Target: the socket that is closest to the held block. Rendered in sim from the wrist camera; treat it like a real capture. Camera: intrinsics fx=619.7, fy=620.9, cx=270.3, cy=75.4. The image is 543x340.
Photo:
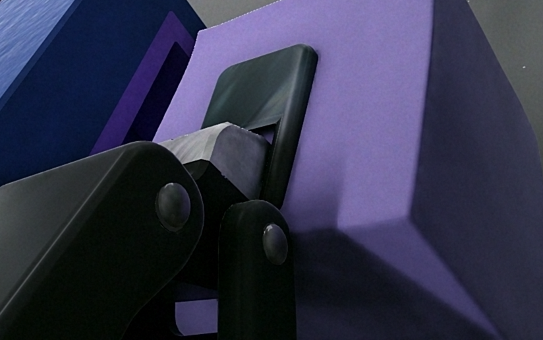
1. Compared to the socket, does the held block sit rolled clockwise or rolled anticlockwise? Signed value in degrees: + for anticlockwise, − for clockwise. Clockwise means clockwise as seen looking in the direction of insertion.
+1
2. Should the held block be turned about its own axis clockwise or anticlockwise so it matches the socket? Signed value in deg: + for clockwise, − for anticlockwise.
+1
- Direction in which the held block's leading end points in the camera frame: [-0.81, 0.25, 0.52]
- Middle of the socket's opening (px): (202, 216)
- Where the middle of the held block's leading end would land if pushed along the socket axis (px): (200, 214)
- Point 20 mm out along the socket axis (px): (273, 205)
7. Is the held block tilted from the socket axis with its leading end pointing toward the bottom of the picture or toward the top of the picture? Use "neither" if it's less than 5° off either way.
neither
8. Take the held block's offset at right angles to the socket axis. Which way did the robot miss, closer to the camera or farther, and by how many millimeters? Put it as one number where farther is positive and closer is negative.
-0.7 mm
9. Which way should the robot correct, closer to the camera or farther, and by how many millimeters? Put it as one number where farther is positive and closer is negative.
+0.7 mm
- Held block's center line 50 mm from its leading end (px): (436, 172)
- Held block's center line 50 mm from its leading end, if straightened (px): (441, 176)
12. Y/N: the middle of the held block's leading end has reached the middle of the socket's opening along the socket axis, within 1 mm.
No
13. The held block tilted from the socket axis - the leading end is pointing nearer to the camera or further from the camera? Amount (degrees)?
Further, 3°
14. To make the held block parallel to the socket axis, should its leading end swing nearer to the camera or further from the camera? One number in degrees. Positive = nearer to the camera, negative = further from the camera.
+3
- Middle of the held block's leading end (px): (230, 210)
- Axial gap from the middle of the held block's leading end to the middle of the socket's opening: 8.6 mm
